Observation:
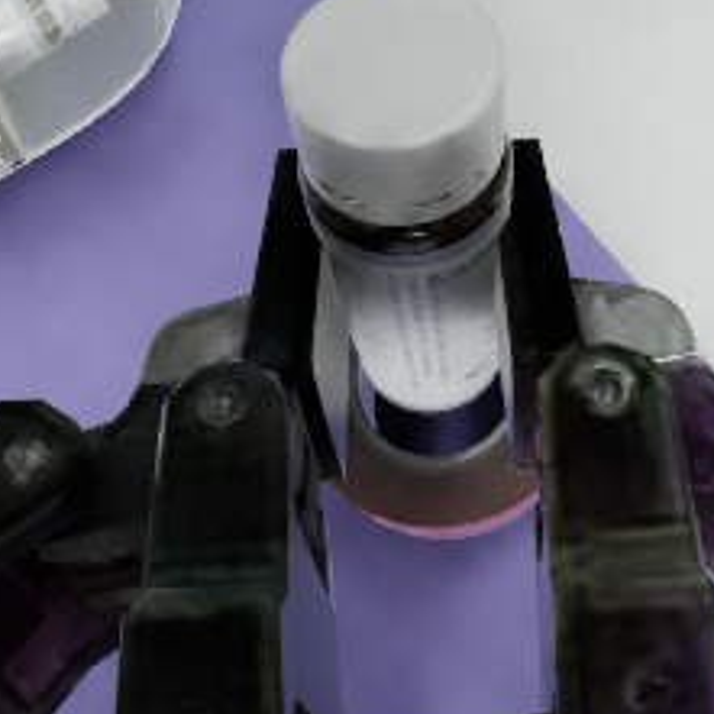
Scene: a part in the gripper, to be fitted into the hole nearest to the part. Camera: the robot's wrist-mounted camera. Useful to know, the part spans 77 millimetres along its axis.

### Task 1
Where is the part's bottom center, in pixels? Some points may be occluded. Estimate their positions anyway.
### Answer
(432, 351)

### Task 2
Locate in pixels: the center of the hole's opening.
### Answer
(436, 378)

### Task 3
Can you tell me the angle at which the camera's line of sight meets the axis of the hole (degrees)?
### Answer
14

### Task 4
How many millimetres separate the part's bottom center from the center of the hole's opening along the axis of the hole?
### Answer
Can't tell exactly when looking along the axis: about 0 to 10 mm. A side view would help.

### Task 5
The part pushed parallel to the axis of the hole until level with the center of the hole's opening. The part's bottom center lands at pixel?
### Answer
(432, 354)

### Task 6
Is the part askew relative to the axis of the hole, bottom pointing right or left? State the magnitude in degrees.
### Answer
1° left

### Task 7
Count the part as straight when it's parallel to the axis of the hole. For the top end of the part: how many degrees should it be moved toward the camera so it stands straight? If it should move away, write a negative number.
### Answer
+5°

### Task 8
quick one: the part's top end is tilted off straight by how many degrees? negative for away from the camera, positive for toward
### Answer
-5°

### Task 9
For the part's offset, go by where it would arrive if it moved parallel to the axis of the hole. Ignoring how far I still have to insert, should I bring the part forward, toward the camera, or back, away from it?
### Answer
I should bring it forward.

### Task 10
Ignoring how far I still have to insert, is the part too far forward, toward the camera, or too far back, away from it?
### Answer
It's too far back.
